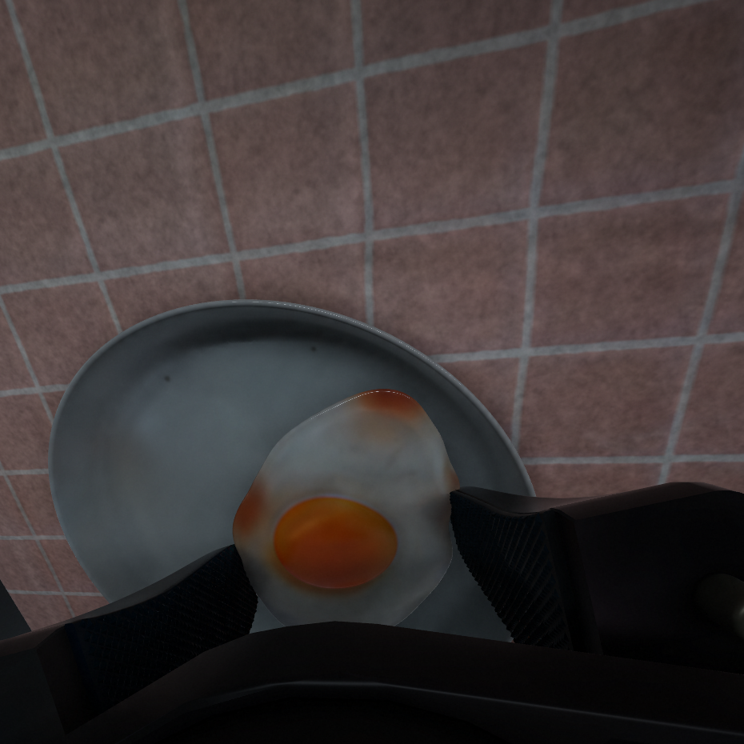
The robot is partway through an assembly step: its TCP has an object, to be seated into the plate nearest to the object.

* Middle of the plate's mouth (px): [274, 554]
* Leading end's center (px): [348, 536]
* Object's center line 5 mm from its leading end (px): [350, 547]
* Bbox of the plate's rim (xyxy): [54, 307, 535, 706]
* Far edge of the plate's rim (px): [237, 687]
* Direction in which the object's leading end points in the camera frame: [-0.05, -0.38, 0.92]
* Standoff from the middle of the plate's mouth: 8.6 mm
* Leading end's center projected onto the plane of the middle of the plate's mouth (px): [352, 518]
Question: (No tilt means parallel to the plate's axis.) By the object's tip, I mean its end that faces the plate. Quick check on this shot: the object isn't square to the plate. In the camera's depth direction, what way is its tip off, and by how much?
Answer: Away from the camera, 4.7°
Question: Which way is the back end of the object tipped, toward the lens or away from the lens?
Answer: Toward the lens
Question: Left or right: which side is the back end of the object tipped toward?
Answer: Right
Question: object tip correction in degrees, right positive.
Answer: 12.1
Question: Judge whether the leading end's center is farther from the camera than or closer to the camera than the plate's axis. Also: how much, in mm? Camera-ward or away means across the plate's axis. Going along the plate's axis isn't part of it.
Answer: 27.6 mm closer
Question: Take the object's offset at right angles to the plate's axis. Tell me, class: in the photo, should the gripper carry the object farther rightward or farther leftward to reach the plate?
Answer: It should carry it farther leftward.
